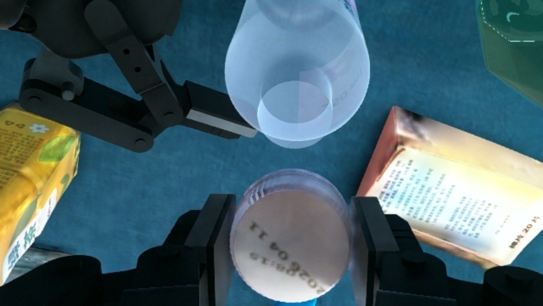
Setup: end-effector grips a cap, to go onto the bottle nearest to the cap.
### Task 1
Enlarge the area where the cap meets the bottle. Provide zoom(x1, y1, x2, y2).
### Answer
zoom(170, 16, 460, 306)
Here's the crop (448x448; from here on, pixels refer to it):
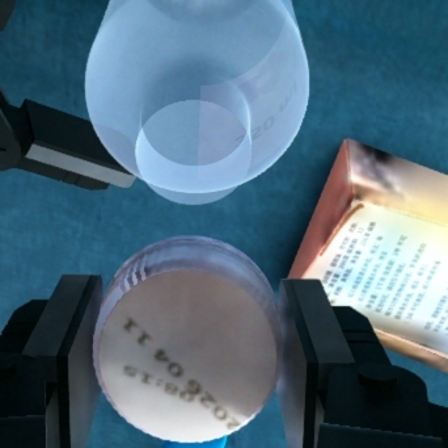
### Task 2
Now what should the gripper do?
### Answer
Swing the cap's back end 20 deg farther from the camera, pivoting on its leading end. Shift the cap 16 mm closer to the camera. Then guide it straight on.
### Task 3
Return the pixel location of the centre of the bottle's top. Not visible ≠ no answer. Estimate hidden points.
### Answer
[193, 154]
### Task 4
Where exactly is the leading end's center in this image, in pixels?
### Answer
[189, 322]
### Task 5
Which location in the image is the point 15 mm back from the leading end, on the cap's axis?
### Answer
[188, 348]
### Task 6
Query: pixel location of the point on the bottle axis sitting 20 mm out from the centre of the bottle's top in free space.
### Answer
[192, 199]
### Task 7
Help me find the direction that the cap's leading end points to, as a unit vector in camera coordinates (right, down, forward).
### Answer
[0.05, -0.16, 0.99]
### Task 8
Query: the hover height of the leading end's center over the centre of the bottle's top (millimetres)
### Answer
38 mm
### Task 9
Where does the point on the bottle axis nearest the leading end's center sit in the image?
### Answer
[191, 250]
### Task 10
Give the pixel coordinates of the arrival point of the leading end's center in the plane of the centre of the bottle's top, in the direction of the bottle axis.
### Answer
[191, 217]
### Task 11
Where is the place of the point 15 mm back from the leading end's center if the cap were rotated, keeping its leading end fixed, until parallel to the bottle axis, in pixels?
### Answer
[188, 376]
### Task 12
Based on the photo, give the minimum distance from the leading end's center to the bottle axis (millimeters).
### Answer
16 mm
